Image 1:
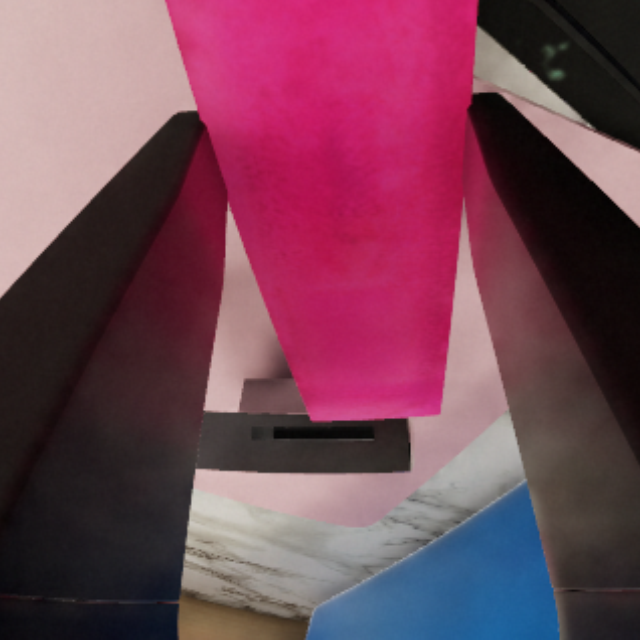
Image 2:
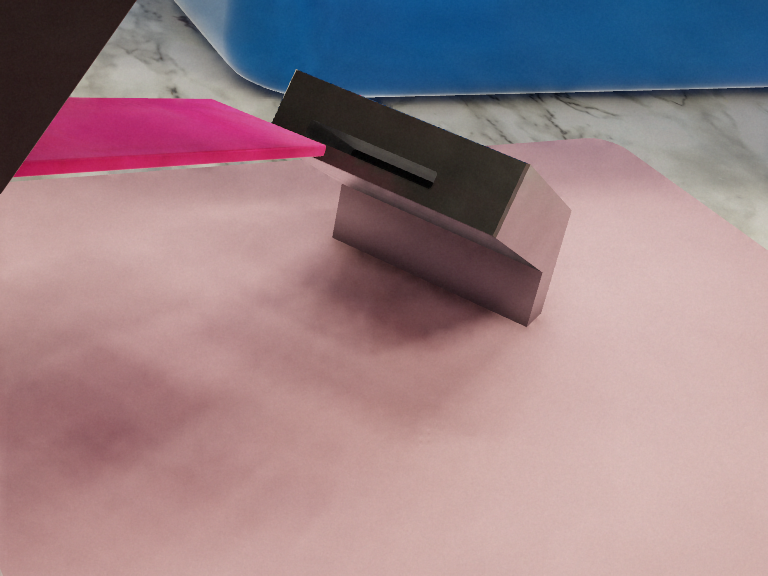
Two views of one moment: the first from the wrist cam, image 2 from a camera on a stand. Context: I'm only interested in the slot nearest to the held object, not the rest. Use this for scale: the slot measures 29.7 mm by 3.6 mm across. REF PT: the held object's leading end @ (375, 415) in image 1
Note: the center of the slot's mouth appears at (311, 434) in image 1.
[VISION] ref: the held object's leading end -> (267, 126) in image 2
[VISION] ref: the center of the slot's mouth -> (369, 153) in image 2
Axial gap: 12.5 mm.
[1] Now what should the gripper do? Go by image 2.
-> Tilt the held object's rear end 10° right and 15° up in the image, pivoting on its leading end. Move the held object 0.0165 m right and 0.0036 m down in the image. Then push it straight in.
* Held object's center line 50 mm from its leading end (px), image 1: (361, 313)
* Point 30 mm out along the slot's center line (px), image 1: (286, 435)
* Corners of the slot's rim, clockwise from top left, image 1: (251, 426), (373, 425), (374, 440), (251, 440)
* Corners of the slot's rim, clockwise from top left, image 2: (311, 118), (438, 172), (430, 189), (304, 135)
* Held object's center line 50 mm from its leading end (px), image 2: (86, 131)
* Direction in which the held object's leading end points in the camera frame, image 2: [0.47, -0.13, 0.87]
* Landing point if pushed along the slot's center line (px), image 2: (293, 143)
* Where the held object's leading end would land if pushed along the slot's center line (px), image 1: (379, 416)
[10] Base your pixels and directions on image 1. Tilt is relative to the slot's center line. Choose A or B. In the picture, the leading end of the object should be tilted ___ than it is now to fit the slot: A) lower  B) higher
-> B
